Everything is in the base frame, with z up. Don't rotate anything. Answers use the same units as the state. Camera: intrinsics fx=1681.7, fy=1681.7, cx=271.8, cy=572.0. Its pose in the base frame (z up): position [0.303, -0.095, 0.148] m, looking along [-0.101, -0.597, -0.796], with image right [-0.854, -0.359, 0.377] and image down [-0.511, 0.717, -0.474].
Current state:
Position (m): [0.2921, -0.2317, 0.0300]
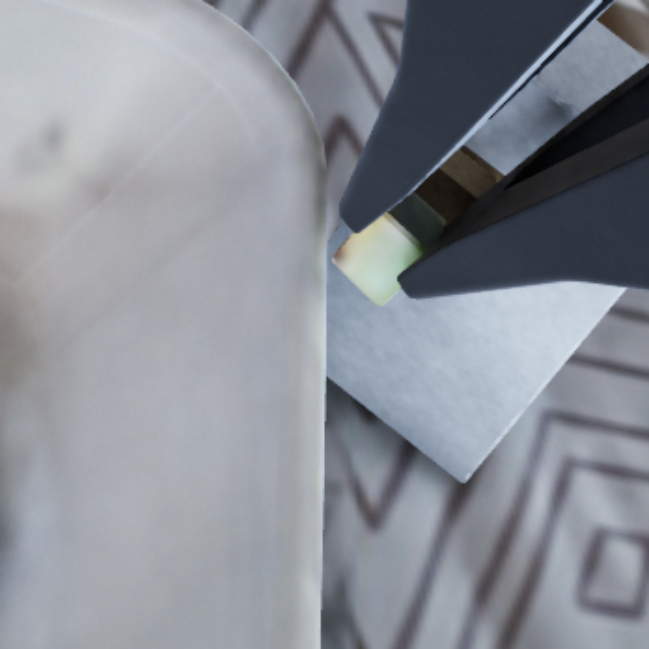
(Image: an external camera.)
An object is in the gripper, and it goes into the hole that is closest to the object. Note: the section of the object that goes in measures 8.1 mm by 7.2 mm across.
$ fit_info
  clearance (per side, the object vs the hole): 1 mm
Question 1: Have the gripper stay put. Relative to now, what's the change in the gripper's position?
[0.0000, 0.0000, 0.0000]

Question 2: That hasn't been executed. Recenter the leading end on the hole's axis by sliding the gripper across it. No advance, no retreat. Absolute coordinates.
[0.2924, -0.2318, 0.0272]
